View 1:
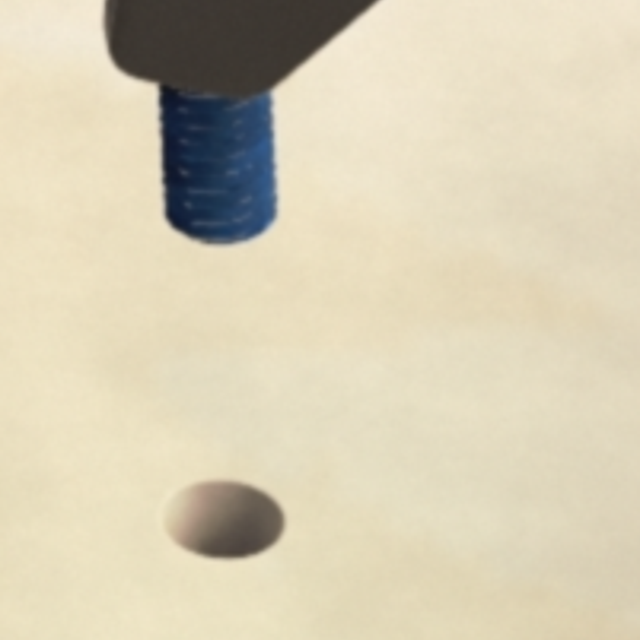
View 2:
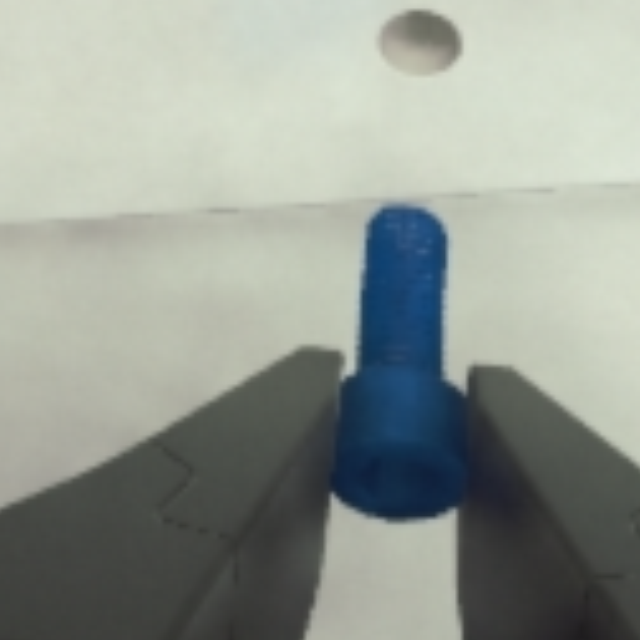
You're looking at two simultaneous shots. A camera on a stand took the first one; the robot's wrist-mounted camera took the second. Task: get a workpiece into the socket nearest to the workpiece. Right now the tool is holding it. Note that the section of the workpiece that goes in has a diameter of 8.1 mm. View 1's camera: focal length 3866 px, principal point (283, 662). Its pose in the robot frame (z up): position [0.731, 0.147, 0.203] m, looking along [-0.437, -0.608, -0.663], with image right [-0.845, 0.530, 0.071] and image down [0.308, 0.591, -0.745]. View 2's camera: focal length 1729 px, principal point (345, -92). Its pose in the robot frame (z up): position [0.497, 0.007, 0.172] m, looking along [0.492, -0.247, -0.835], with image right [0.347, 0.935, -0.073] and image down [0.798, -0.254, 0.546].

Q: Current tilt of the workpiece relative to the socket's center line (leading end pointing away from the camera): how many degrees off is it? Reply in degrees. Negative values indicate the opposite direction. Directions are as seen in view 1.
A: 2

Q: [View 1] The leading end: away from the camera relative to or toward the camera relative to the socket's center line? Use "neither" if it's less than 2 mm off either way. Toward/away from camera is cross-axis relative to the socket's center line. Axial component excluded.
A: neither

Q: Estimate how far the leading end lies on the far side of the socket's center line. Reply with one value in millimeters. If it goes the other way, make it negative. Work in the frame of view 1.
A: 0

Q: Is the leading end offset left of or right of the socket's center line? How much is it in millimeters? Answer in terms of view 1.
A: left, 2 mm

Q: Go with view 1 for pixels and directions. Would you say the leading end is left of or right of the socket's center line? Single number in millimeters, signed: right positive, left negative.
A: -2

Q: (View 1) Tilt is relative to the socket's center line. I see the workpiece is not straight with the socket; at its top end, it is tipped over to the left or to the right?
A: It is tipped to the left.
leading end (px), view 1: (221, 214)
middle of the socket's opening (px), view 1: (222, 517)
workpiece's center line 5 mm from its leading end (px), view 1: (218, 156)
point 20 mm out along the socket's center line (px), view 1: (239, 301)
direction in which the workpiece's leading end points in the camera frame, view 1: [0.02, 0.72, 0.69]
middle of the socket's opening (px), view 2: (419, 44)
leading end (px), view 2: (407, 231)
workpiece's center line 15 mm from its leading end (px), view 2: (402, 358)
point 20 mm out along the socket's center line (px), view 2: (412, 166)
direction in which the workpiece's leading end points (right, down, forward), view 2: [0.06, -0.63, 0.78]
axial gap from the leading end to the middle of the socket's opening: 28 mm
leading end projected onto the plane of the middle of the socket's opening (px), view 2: (418, 57)
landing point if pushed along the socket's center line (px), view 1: (198, 518)
